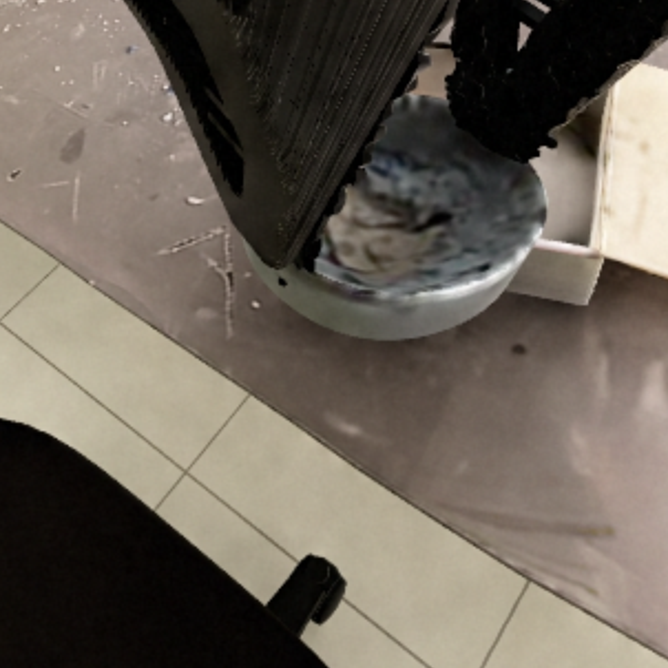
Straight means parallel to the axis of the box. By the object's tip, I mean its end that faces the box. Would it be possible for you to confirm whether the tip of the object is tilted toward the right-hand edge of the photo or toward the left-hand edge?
It is tilted toward the left-hand edge.
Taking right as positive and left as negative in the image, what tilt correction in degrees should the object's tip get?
8°
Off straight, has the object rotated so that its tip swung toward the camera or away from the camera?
Toward the camera
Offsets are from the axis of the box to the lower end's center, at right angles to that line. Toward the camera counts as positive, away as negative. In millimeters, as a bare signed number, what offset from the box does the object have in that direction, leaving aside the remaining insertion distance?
31
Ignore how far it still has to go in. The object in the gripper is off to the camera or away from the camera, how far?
To the camera, 31 mm.
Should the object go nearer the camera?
No
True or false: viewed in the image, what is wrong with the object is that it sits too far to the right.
False
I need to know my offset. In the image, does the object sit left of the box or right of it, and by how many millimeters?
Left of it, 18 mm
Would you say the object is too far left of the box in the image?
Yes
